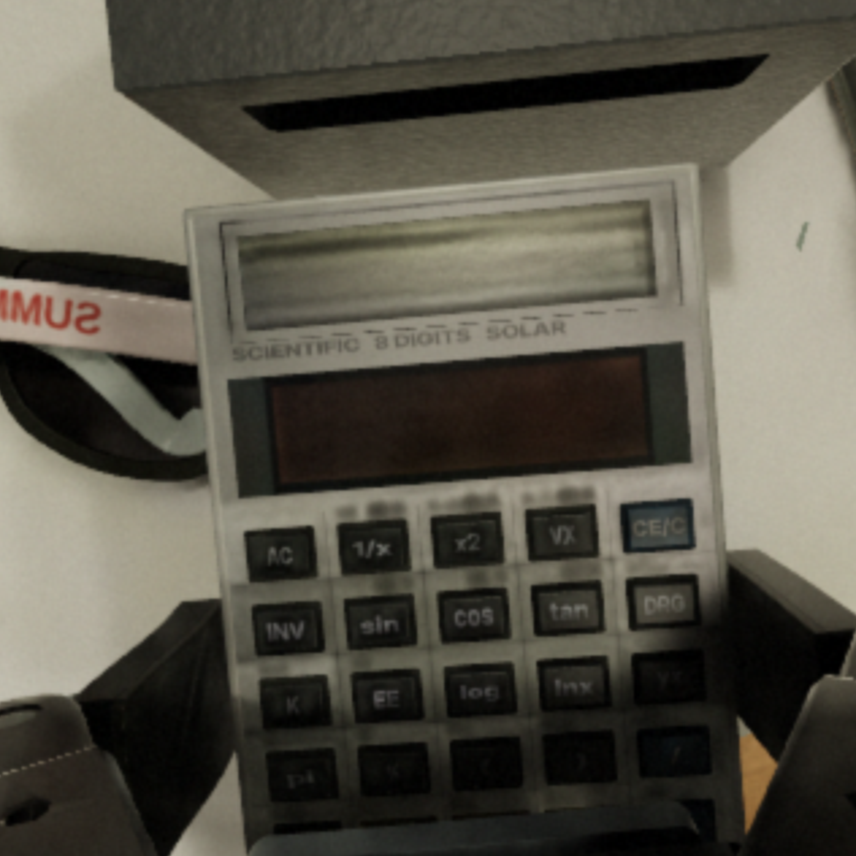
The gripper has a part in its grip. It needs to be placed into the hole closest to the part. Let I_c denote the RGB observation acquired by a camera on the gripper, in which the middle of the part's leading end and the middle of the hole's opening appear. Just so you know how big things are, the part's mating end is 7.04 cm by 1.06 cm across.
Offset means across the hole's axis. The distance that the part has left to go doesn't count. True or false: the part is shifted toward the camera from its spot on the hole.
True

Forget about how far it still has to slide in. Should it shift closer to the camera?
No

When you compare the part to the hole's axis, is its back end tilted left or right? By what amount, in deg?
Left, 0.1°

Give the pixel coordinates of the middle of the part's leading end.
[439, 192]

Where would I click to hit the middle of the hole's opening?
[501, 96]

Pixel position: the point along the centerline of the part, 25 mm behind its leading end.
[454, 369]

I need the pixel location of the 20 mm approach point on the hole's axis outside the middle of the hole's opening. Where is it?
[513, 235]

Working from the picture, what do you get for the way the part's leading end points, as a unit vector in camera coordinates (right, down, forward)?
[-0.08, -1.00, -0.04]

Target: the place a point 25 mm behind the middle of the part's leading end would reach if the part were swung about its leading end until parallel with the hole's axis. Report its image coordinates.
[455, 368]

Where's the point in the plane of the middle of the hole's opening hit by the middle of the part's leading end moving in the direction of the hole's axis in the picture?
[431, 93]
